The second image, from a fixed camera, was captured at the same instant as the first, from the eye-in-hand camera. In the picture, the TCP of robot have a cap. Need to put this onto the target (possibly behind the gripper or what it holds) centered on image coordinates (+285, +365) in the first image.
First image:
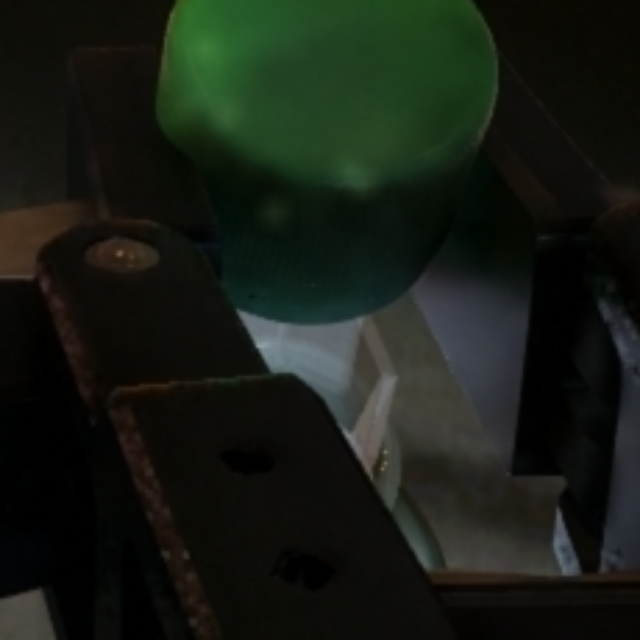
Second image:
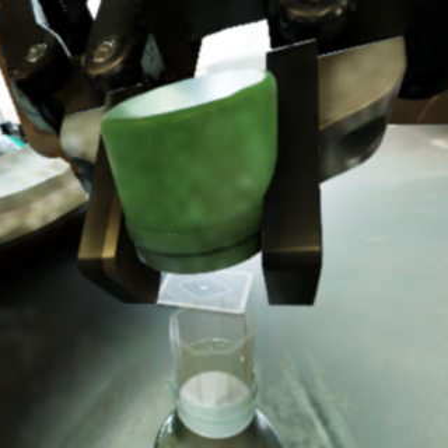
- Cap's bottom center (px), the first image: x=292, y=197
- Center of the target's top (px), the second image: x=210, y=323
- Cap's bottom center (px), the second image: x=202, y=234
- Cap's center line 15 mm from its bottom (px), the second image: x=190, y=149
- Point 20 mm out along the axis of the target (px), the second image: x=206, y=252
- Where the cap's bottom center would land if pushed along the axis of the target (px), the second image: x=209, y=334
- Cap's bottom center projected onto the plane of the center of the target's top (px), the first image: x=276, y=331

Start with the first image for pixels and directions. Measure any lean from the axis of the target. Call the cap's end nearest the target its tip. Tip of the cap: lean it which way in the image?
Right

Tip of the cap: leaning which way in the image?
Left

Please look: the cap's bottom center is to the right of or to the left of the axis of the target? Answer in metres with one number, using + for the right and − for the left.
-0.0012

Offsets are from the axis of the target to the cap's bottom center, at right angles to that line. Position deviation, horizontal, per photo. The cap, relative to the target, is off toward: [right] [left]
Left

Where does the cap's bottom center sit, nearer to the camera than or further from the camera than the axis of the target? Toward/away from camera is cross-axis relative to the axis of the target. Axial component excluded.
Further

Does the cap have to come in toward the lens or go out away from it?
in
